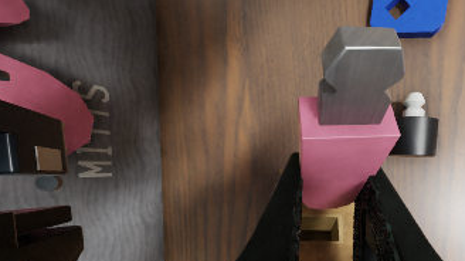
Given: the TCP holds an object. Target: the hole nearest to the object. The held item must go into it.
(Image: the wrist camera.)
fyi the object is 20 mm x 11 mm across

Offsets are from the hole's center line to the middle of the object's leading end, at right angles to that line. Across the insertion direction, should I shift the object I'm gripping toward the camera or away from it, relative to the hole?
I should shift it toward the camera.
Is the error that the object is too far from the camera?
Yes
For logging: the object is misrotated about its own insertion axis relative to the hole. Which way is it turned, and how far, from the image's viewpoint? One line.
counterclockwise 5 degrees
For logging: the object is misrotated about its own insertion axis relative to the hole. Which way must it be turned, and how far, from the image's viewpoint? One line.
clockwise 5 degrees
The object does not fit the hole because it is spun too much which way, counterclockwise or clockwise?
counterclockwise
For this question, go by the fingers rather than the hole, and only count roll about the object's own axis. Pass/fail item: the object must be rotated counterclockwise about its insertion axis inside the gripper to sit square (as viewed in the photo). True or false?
False
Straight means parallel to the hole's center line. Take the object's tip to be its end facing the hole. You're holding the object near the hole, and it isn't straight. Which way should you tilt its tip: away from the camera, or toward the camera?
toward
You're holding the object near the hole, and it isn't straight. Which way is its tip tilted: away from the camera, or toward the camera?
away
